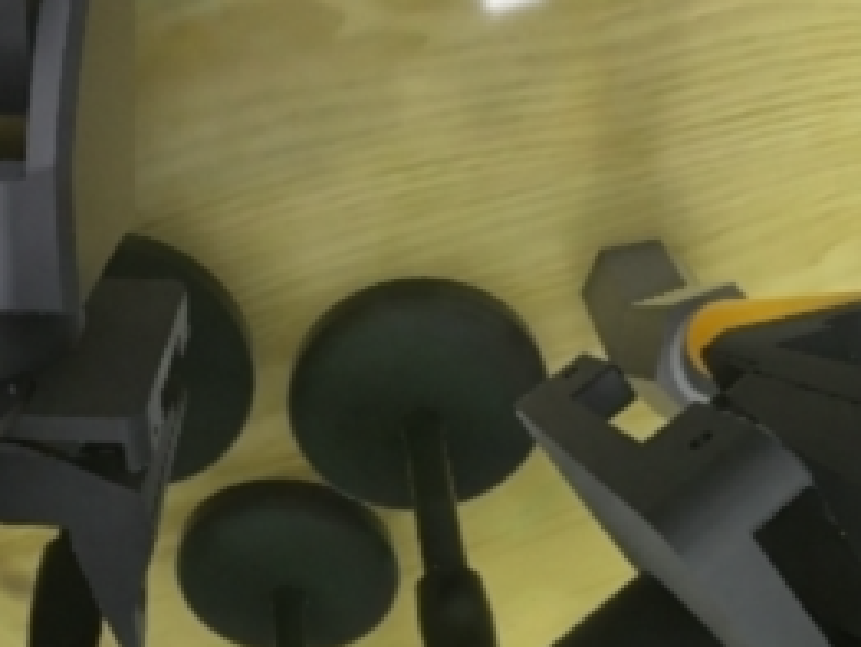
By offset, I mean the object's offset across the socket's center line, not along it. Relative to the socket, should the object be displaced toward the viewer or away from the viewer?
Away from the viewer
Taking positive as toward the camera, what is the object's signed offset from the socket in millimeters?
+6.5 mm
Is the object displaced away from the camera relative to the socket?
No
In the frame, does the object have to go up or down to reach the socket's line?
It has to go down in the frame.
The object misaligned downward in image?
No
